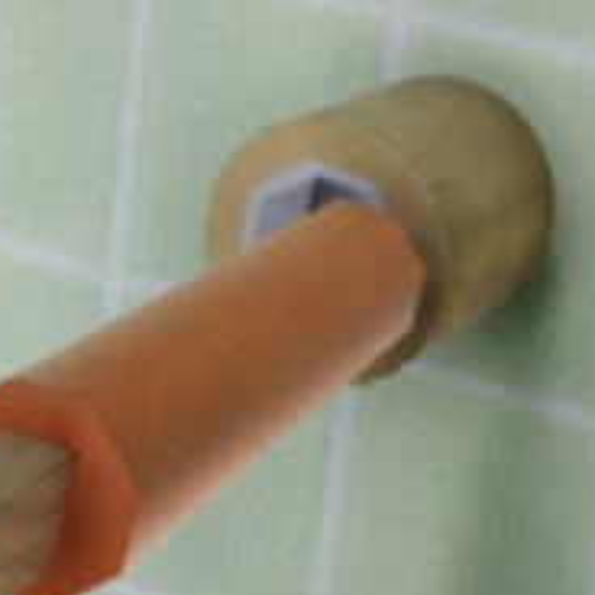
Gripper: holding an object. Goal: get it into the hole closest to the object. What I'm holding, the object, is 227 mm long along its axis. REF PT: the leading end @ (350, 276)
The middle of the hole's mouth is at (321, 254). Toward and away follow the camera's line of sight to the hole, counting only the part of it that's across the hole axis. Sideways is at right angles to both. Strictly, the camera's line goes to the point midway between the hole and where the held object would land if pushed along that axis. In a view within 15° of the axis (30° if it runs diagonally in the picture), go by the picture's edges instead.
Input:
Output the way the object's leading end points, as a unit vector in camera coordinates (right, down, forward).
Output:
[0.30, -0.09, 0.95]

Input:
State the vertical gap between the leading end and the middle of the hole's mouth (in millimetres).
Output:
9.4 mm

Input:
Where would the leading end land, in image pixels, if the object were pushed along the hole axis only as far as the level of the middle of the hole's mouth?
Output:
(387, 256)

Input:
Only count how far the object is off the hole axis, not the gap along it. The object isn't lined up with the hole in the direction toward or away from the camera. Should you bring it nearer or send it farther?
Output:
Farther

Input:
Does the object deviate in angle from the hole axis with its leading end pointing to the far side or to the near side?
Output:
Far side

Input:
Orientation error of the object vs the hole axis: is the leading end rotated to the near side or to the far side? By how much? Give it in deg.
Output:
Far side, 9°

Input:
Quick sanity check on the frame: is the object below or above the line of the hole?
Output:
Below

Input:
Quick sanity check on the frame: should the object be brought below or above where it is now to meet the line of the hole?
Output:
Above
